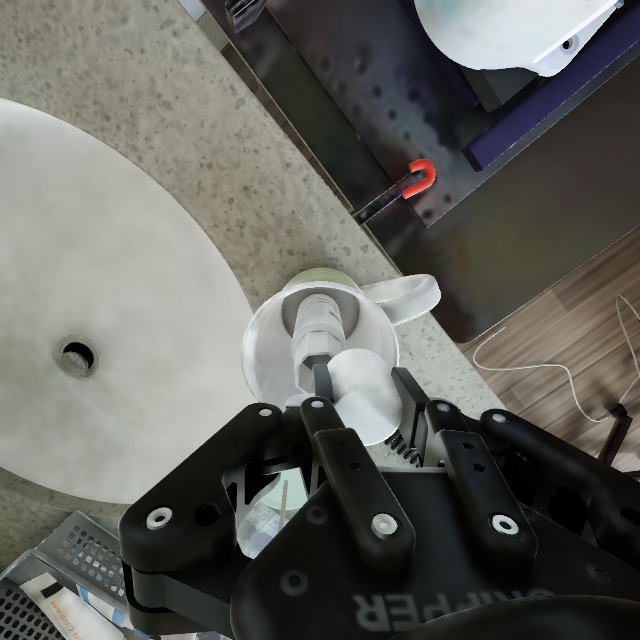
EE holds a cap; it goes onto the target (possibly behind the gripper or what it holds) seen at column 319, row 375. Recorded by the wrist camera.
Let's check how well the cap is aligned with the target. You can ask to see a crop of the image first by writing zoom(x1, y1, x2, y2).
zoom(280, 250, 460, 430)
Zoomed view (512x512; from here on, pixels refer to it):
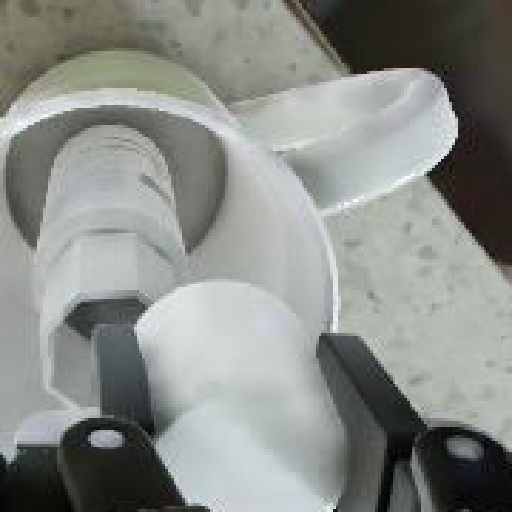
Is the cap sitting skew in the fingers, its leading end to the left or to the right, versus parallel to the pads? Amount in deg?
1° right
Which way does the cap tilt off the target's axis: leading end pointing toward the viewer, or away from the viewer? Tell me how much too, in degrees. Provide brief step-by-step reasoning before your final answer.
If it were straight, the cap would be seen about 27° from end-on
It's seen about 30° from end-on
Its rear end leans 30 - 27 = 3° away from the viewer, so its leading end points toward the viewer
Final answer: 3° toward
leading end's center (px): [214, 361]
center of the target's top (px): [113, 357]
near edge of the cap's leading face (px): [204, 277]
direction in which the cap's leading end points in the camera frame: [-0.04, -0.34, 0.94]
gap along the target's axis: 4.4 mm
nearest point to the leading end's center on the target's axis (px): [113, 368]
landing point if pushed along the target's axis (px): [212, 350]
